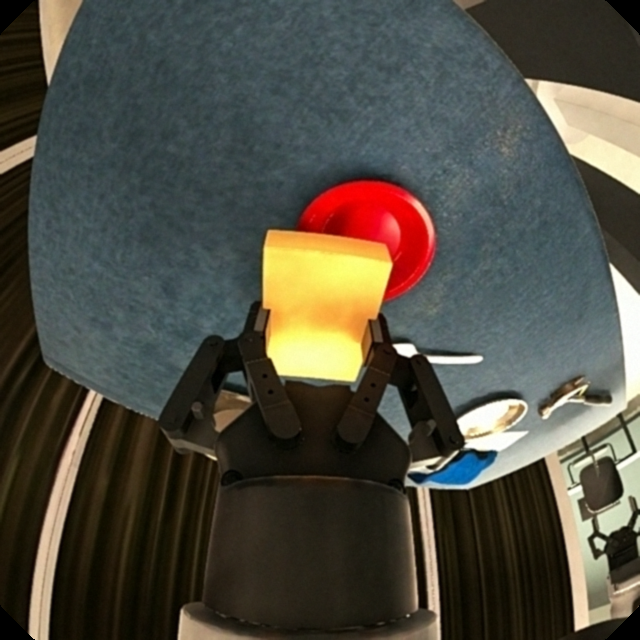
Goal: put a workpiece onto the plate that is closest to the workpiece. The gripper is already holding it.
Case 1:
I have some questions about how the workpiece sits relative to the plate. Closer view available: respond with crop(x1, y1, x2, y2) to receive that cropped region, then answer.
crop(160, 50, 550, 440)
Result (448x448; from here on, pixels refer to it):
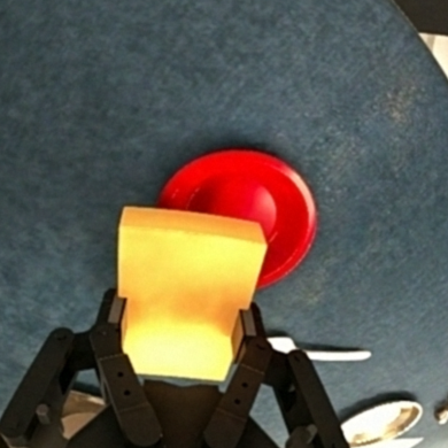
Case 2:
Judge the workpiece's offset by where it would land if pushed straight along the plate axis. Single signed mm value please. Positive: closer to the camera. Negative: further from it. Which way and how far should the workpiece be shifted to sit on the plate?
26.2
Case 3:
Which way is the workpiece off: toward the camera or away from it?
Away from the camera, 26.2 mm.
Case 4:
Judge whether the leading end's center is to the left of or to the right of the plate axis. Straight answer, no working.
Left
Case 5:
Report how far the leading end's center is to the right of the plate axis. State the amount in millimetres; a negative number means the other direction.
-34.5
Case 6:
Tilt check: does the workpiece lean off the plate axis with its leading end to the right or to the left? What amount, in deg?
0°
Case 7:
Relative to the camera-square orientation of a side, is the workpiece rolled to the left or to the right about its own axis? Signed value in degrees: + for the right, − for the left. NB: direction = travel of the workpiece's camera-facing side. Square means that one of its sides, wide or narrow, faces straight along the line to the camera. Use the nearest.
5
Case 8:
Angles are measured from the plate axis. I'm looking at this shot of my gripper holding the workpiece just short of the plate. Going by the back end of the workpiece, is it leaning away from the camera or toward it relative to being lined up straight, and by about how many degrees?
Toward the camera, 4°
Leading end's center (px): (182, 291)
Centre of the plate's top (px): (236, 229)
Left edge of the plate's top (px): (153, 236)
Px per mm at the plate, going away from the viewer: 1.5
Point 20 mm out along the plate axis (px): (240, 248)
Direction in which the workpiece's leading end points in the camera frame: [0.02, -0.65, 0.76]
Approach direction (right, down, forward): [0.01, -0.70, 0.72]
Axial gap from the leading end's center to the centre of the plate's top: 21.7 mm
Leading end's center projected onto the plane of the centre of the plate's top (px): (183, 269)
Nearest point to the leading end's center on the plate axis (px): (241, 250)
